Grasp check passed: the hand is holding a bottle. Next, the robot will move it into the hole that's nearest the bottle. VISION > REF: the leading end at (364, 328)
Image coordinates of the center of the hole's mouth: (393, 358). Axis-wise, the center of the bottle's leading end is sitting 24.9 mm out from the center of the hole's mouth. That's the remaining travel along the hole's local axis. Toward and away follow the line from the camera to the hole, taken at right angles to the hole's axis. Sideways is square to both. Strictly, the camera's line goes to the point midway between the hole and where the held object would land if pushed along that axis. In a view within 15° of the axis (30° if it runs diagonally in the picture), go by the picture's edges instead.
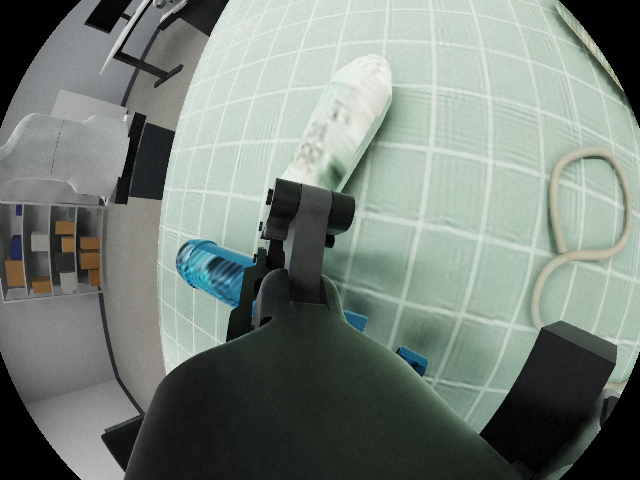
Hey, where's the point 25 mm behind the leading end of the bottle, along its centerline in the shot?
(326, 315)
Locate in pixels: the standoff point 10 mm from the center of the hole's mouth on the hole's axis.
(379, 351)
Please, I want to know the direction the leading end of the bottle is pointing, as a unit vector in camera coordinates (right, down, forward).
[0.91, 0.24, -0.33]
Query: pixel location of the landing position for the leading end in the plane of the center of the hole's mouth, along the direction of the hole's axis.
(400, 346)
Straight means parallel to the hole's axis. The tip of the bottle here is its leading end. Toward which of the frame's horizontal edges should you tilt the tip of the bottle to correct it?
Toward the bottom edge
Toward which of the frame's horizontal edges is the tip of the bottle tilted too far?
Toward the top edge
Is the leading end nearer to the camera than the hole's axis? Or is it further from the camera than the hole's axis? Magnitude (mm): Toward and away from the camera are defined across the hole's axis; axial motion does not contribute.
Unclear from this view: somewhere between 15.0 mm nearer and 4.0 mm further. A closer look or another angle would help.
